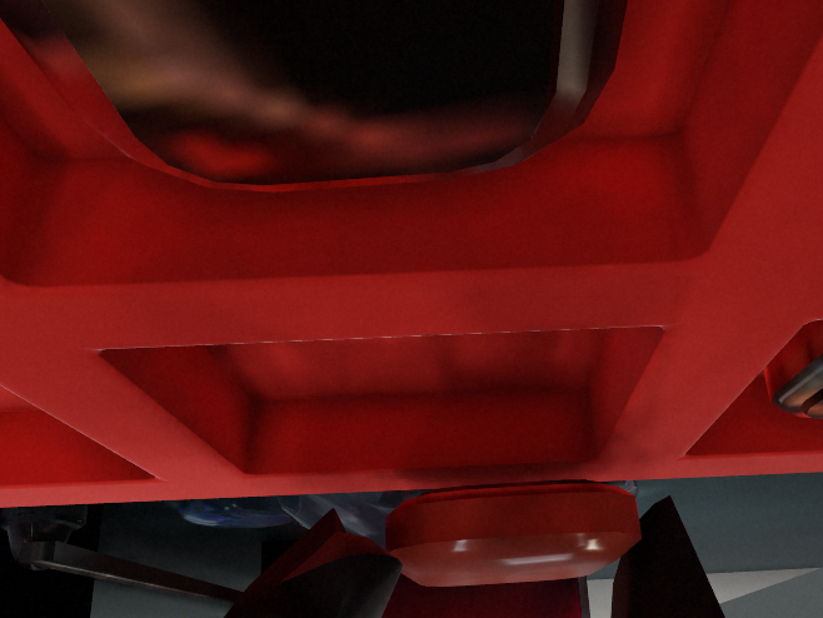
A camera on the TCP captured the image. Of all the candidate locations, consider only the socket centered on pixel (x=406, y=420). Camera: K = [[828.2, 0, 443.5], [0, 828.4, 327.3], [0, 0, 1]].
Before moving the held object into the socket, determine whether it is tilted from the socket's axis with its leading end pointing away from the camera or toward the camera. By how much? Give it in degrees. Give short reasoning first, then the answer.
If it were straight, the held object would be seen about 80° from end-on
It's seen about 81° from end-on
Its rear end leans 81 - 80 = 1° away from the camera, so its leading end points toward the camera
=> toward, 1 degree

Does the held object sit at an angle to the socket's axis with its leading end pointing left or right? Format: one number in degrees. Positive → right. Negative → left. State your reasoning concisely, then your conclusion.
Leading end at [504, 504]
10 mm back along its center line: [510, 577]
If it were straight, that would be at [509, 577]
The difference has a component of 1.3 px right
At about 7.32 px/mm, that's 1.3 / 7.32 = 0.2 mm
Its rear end leans asin(0.2 / 10) = 1° that way, so its leading end points left
=> -1

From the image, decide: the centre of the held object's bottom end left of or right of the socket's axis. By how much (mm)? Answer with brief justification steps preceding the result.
Leading end at [504, 504], socket at [406, 420]
Gap along the axis ≈ 6.1 mm
Pushed straight in, it lands at [501, 461]
Its miss has a component of 91.6 px right
Scale that way ≈ 7.63 px/mm
Offset = 91.6 / 7.63 = 12.0 mm
=> right, 12.0 mm

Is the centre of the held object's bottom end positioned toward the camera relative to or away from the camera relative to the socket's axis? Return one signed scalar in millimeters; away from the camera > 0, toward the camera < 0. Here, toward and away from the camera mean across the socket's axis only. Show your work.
Leading end at [504, 504], socket at [406, 420]
Gap along the axis ≈ 6.1 mm
Pushed straight in, it lands at [501, 461]
Its miss has a component of 45.3 px away from the camera
Scale that way ≈ 1.94 px/mm
Offset = 45.3 / 1.94 = 23.4 mm
=> 23.4
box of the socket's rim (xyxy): [93, 325, 685, 478]
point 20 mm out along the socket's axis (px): [411, 597]
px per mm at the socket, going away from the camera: 2.4
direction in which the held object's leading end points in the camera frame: [-0.06, -0.93, 0.36]
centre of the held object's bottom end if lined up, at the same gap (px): [408, 471]
